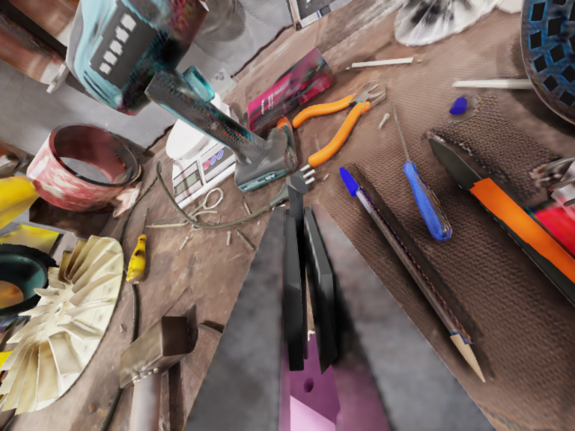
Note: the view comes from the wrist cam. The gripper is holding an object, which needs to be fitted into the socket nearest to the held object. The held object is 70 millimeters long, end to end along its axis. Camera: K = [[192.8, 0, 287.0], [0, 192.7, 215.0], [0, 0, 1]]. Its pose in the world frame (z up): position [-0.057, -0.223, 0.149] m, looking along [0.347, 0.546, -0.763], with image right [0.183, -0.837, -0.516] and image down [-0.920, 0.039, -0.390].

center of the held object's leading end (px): [307, 358]
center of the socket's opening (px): [308, 384]
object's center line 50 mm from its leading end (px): [297, 236]
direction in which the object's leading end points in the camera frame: [0.08, 0.97, 0.23]

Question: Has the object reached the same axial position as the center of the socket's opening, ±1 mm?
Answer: no
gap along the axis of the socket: 10.5 mm
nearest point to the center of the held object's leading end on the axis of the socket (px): [307, 362]
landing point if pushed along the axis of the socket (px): [308, 380]

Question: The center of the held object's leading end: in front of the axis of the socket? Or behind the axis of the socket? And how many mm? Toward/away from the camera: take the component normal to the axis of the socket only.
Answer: behind, 1.6 mm

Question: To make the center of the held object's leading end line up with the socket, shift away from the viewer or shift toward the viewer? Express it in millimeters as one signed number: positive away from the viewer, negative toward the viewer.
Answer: -1.6

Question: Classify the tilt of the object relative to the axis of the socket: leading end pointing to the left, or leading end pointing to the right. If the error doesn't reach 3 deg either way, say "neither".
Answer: neither

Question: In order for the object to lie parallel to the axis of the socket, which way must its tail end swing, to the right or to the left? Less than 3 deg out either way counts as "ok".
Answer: ok

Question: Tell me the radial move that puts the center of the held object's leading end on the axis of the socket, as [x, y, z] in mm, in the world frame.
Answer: [-0.8, -0.8, 1.0]

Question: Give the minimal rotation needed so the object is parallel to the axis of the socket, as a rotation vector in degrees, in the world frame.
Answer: [0, 2, 0]

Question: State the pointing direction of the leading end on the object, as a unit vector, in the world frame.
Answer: [-0.80, 0.09, -0.59]

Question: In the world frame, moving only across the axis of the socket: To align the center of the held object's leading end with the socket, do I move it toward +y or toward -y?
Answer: -y

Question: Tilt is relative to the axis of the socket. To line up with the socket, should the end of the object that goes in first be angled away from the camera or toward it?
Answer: toward

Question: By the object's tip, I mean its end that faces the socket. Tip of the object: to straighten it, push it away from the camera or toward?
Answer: Toward
